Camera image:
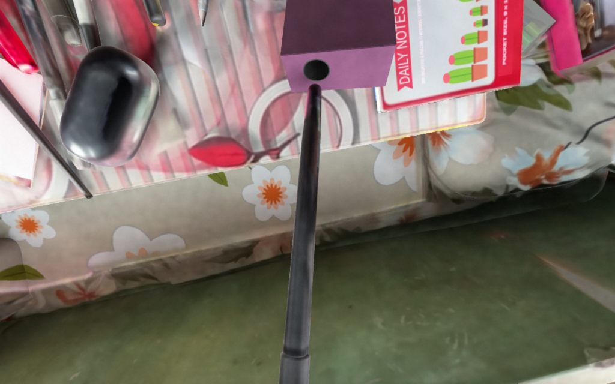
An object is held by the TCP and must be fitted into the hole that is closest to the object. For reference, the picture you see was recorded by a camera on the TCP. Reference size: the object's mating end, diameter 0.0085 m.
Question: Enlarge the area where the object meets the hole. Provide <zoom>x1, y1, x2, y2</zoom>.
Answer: <zoom>270, 30, 380, 140</zoom>
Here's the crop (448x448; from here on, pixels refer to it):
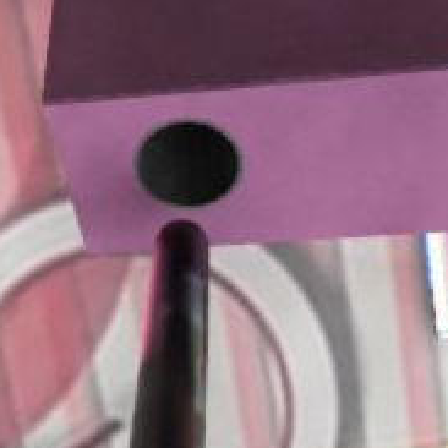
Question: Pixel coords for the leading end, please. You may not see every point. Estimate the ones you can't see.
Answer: [182, 235]
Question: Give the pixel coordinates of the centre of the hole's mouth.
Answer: [188, 166]
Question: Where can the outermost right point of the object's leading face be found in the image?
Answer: [209, 237]
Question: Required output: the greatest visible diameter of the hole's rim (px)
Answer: 102
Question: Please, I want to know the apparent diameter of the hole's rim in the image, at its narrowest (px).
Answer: 83
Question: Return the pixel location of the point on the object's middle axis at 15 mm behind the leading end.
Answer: [175, 328]
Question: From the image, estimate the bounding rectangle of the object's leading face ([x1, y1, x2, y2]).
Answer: [155, 213, 209, 256]
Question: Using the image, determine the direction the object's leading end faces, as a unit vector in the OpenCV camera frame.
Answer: [0.07, -0.94, 0.33]
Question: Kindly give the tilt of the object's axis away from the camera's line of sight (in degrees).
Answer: 44.9
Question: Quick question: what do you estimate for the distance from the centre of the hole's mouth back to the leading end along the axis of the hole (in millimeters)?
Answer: 8
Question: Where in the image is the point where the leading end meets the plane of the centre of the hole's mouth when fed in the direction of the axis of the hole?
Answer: [185, 184]
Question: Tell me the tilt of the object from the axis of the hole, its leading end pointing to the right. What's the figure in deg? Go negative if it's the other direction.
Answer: 0.8
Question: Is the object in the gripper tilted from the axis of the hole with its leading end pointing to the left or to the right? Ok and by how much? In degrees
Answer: 0.8 deg right
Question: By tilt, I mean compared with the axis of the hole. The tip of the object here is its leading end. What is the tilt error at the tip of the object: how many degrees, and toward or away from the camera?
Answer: 3.0° away from the camera
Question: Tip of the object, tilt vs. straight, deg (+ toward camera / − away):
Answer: -3.0°
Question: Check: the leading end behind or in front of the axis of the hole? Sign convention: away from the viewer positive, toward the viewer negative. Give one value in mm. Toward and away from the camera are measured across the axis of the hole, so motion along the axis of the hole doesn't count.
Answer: 3
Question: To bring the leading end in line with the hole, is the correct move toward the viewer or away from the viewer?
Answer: toward
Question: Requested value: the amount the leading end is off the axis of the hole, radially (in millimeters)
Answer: 3
